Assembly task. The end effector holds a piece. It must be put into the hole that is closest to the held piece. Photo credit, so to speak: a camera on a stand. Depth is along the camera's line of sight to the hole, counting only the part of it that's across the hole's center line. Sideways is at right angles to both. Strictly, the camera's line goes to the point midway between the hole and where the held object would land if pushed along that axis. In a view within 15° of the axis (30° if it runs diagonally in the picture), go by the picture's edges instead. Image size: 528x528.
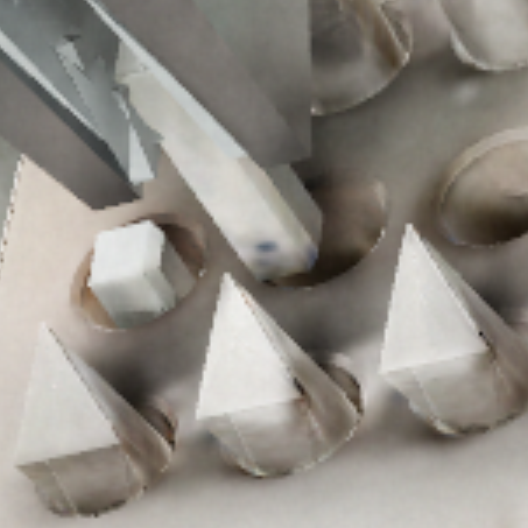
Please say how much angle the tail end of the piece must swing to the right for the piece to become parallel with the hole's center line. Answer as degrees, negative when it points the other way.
2
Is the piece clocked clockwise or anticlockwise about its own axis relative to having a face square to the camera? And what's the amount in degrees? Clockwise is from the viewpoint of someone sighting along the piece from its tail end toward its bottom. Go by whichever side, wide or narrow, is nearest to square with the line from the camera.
31° clockwise
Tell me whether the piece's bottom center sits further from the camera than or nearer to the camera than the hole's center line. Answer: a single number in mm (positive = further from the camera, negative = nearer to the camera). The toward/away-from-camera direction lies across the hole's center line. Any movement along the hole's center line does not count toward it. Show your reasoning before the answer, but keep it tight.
Bottom at [293, 247], hole at [318, 229]
Gap along the axis ≈ 0.3 mm
Pushed straight in, it lands at [295, 249]
Its miss has a component of 4.3 px nearer to the camera
Scale that way ≈ 7.62 px/mm
Offset = 4.3 / 7.62 = 0.6 mm
Answer: -0.6
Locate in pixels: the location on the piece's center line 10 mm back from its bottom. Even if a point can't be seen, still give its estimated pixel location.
[242, 173]
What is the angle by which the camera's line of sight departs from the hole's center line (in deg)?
50
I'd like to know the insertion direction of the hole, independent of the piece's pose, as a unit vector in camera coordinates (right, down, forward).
[0.36, 0.64, 0.68]
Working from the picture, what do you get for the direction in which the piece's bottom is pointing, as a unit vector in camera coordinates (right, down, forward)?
[0.37, 0.60, 0.71]
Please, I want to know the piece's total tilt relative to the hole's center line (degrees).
3
